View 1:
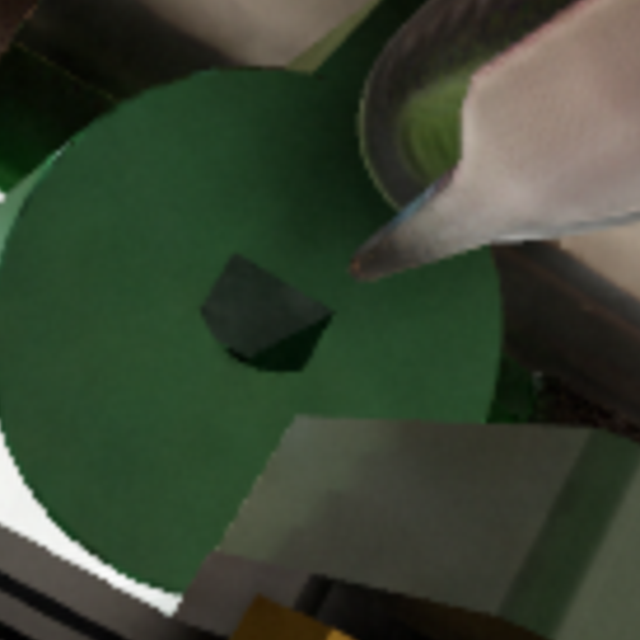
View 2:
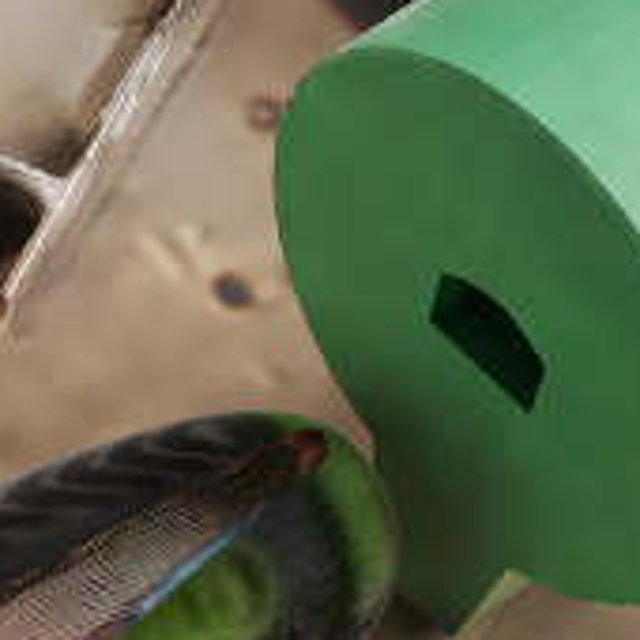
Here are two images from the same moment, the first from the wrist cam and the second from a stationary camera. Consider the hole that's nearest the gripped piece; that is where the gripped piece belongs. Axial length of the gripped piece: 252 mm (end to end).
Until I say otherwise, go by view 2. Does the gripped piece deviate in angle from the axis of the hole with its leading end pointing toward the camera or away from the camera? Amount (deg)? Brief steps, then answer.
If it were straight, the gripped piece would be seen about 61° from end-on
It's seen about 63° from end-on
Its back end leans 63 - 61 = 2° away from the camera, so its leading end points toward the camera
=> toward, 2°
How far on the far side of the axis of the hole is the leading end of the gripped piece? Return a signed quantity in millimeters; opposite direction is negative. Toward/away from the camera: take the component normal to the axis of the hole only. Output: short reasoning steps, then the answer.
View 2: leading end at [319, 439], hole at [488, 335]
View 1: leading end at [359, 269], hole at [262, 321]
Let g be the gap along the axis, d the offset away from view 2's camera, and s the offset downward in view 2
s ≈ -1.0 mm
In view 2 it looks 18.1 mm out along the axis: 0.86 g + 0.52 d = 18.1
In view 1 it looks 11.1 mm out along the axis: 0.37 g + 0.92 d - 0.16 s = 11.1
Solving: g = 18.3 mm, d = 4.5 mm
=> 4.5
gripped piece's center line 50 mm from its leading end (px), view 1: [573, 151]
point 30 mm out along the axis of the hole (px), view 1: [362, 265]
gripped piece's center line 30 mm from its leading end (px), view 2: [69, 610]
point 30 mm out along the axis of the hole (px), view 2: [251, 499]
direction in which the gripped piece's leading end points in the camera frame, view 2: [0.74, -0.49, 0.46]
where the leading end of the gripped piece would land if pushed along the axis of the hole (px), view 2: [461, 341]
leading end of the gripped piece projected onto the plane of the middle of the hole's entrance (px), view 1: [299, 302]
